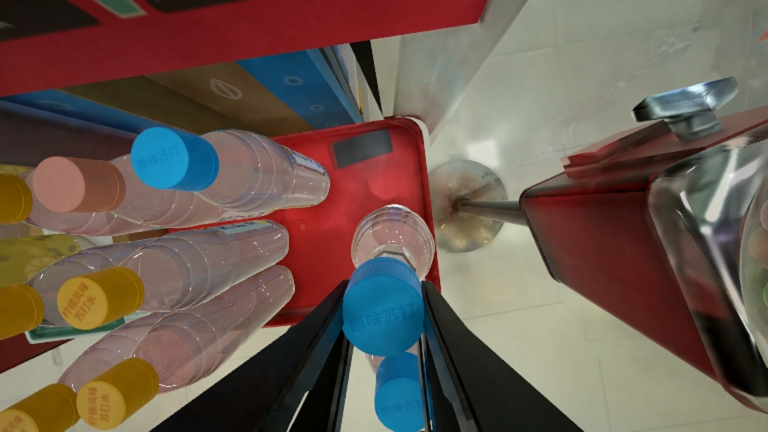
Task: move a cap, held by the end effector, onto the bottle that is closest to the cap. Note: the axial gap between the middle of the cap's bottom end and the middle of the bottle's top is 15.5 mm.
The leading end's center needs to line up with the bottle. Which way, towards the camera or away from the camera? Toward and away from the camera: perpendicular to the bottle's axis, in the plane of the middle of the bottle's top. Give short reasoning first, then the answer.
Leading end at [384, 292], bottle at [390, 275]
Gap along the axis ≈ 15.5 mm
Pushed straight on, it lands at [386, 280]
Its miss has a component of 5.0 px away from the camera
Scale that way ≈ 2.02 px/mm
Offset = 5.0 / 2.02 = 2.5 mm
So: towards
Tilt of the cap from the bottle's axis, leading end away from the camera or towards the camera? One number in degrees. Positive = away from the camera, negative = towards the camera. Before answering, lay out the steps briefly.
Leading end at [384, 292]
10 mm back along its center line: [383, 304]
If it were straight, that would be at [383, 303]
The difference has a component of 1.1 px away from the camera
At about 2.56 px/mm, that's 1.1 / 2.56 = 0.4 mm
Its tail end leans asin(0.4 / 10) = 2° that way, so its leading end points towards the camera
So: -2
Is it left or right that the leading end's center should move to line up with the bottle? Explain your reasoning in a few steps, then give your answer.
Leading end at [384, 292], bottle at [390, 275]
Gap along the axis ≈ 15.5 mm
Pushed straight on, it lands at [386, 280]
Its miss has a component of 3.3 px left
Scale that way ≈ 2.07 px/mm
Offset = 3.3 / 2.07 = 1.6 mm
So: right
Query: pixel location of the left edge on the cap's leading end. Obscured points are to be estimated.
[347, 288]
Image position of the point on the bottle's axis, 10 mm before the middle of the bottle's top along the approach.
[389, 283]
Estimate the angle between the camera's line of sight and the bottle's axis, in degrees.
18°
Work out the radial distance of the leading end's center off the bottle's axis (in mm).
3.0 mm
